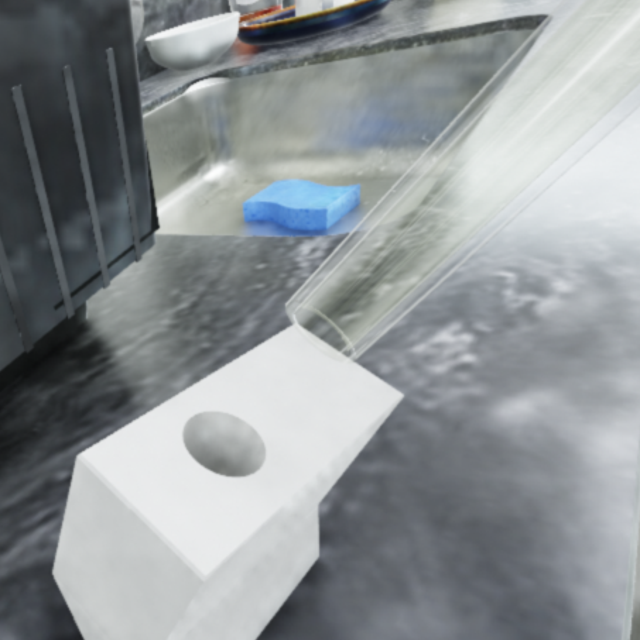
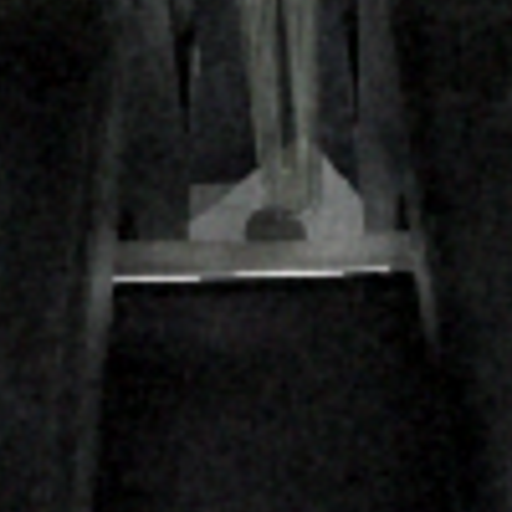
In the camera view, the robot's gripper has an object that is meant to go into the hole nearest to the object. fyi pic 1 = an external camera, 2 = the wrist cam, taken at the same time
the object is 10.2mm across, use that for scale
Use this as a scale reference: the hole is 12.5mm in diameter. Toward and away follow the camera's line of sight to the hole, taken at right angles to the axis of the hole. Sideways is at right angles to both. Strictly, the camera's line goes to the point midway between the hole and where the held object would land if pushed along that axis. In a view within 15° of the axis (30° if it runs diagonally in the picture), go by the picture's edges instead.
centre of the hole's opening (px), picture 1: (224, 442)
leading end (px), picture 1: (319, 332)
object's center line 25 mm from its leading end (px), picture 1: (522, 130)
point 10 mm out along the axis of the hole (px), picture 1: (248, 394)
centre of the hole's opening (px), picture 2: (275, 237)
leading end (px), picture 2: (292, 196)
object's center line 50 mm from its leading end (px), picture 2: (286, 106)
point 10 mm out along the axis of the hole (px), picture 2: (291, 223)
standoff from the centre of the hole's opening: 22.5 mm
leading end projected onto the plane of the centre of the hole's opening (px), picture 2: (255, 228)
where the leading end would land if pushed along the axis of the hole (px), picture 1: (251, 452)
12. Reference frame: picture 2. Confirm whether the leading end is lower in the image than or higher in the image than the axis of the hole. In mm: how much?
higher, 1.4 mm
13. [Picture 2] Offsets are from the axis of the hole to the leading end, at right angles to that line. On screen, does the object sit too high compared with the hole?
Yes
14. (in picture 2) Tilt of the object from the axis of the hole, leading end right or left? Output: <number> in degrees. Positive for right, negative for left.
19
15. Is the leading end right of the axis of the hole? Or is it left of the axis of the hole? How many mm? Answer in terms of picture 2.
left, 3.8 mm
